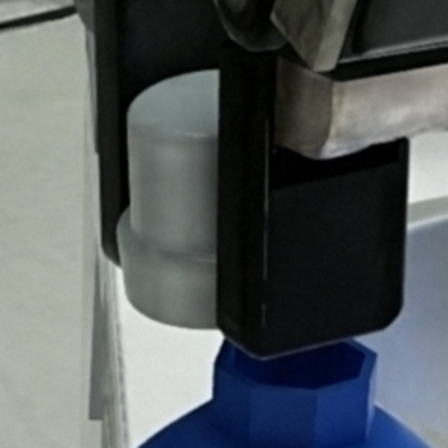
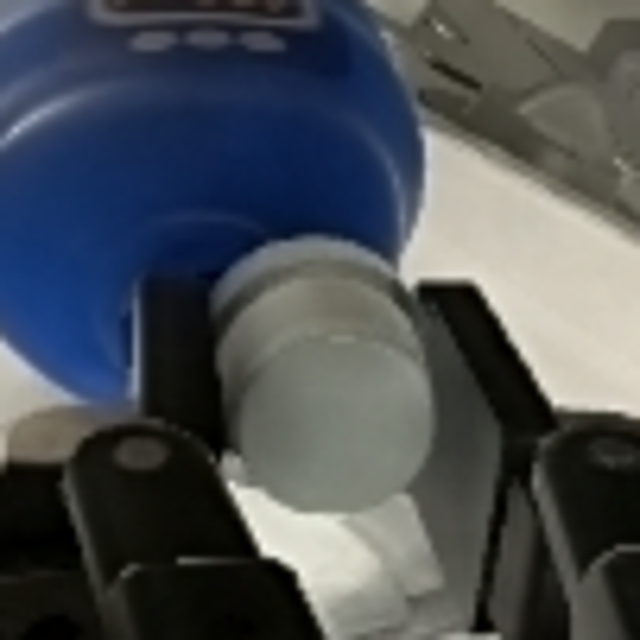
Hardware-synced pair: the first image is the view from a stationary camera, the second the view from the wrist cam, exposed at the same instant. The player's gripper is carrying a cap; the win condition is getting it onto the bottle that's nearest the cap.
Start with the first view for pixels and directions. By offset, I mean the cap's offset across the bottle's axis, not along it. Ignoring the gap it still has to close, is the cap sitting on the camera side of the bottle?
No

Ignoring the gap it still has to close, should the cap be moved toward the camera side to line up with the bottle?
Yes

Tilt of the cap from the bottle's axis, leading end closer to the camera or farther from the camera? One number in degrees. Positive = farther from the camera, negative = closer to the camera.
+5

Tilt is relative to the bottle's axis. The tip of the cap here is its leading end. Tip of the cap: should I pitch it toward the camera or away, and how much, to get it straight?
Toward, 5°

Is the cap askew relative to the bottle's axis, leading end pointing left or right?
Right

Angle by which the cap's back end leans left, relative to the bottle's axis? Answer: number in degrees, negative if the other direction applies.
+7
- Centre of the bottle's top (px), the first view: (295, 357)
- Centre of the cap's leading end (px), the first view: (230, 282)
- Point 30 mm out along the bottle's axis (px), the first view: (306, 118)
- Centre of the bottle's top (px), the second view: (208, 347)
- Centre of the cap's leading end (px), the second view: (308, 349)
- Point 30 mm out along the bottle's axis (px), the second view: (221, 487)
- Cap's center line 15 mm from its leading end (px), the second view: (324, 396)
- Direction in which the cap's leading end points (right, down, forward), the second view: [0.02, -0.08, 1.00]
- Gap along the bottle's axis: 6.3 mm
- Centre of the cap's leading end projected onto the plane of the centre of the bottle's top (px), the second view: (302, 323)
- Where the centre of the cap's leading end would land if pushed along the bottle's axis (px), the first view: (228, 330)

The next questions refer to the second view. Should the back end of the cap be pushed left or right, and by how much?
Left, 2°
